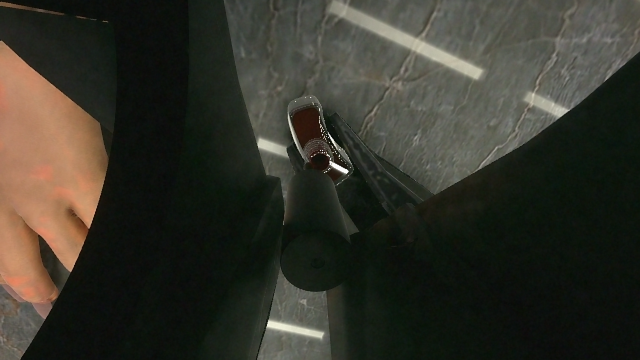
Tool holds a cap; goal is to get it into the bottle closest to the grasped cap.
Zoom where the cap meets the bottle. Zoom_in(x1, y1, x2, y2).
zoom_in(270, 120, 370, 220)
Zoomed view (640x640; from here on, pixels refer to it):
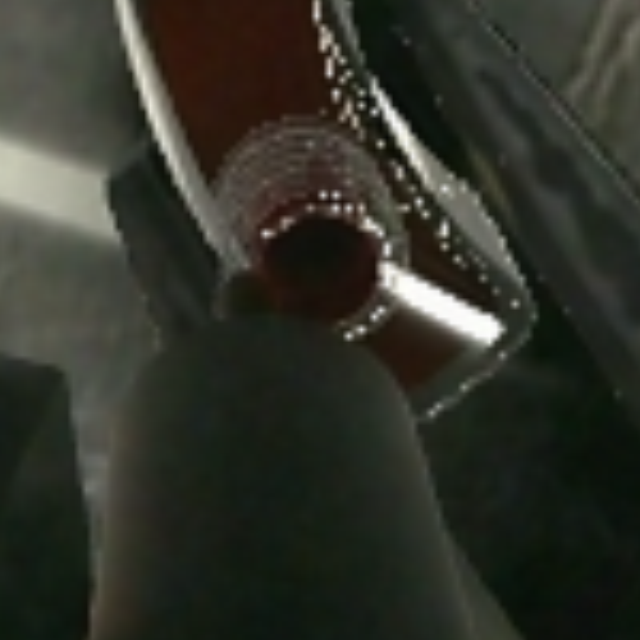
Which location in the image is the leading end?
(246, 294)
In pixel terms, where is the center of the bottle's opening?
(319, 271)
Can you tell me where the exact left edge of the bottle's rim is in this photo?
(260, 279)
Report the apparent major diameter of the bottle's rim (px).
118
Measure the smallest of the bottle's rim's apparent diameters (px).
108
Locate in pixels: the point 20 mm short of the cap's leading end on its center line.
(257, 418)
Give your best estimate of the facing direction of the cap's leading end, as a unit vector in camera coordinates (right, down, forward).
[-0.06, -0.36, 0.93]
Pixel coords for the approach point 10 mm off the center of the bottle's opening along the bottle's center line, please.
(331, 334)
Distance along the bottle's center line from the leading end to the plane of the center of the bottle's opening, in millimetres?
3 mm
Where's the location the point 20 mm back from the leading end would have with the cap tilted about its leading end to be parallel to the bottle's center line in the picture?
(259, 440)
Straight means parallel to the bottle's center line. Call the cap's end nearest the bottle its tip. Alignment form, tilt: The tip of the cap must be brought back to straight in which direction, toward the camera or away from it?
The tip must be brought back 4° toward the camera.
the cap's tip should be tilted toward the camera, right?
yes
